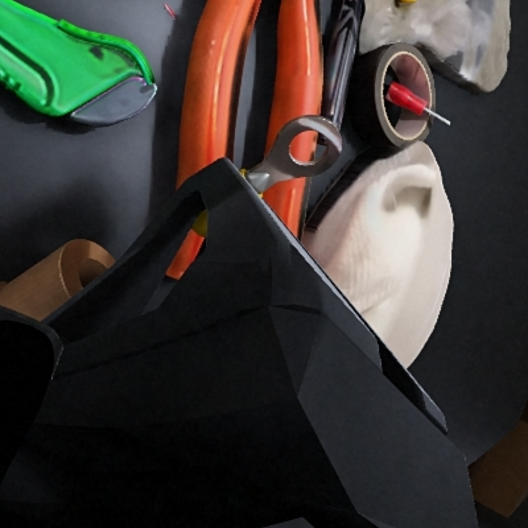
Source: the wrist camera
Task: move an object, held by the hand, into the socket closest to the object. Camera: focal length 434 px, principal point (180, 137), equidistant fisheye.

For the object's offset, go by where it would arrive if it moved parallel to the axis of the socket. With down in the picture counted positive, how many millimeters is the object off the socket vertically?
-0.9 mm
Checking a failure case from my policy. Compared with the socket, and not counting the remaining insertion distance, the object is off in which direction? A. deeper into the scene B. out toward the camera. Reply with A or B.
A
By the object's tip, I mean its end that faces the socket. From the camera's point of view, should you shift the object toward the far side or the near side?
The near side
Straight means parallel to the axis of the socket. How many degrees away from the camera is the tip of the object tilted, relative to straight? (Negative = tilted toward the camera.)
5°
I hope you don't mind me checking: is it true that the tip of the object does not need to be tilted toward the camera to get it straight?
No
